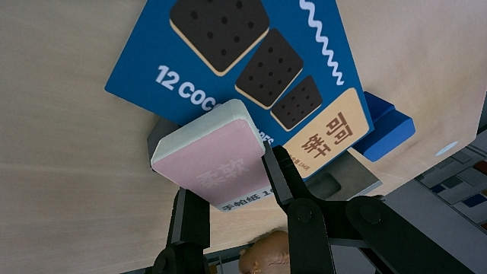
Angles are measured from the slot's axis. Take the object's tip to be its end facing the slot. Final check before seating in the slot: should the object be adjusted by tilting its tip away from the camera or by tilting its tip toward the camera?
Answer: It should be adjusted by tilting its tip 12.6° toward the camera.
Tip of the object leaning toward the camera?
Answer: No
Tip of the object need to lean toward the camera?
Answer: Yes
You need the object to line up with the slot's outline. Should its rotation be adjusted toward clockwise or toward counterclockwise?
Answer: It should be adjusted toward counterclockwise.
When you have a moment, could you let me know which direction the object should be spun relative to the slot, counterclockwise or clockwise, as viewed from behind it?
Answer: Counterclockwise
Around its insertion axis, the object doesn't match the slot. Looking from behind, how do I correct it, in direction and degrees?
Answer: Counter-clockwise by 5.4°
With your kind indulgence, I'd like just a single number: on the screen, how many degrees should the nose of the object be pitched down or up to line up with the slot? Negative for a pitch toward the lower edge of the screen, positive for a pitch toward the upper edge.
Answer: +22.8°
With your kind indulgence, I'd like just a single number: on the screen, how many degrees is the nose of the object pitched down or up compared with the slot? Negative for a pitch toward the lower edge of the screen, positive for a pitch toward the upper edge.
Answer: -22.8°
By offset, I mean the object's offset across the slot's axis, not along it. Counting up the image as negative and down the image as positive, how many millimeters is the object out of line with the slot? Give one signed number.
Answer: +12 mm
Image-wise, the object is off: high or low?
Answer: Low
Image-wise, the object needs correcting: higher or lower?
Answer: Higher
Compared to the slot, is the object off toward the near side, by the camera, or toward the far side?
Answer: Toward the far side, 6 mm.
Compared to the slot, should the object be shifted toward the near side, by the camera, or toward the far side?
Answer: Toward the near side, 6 mm.
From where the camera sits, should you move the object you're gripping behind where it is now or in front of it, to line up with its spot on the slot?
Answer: In front
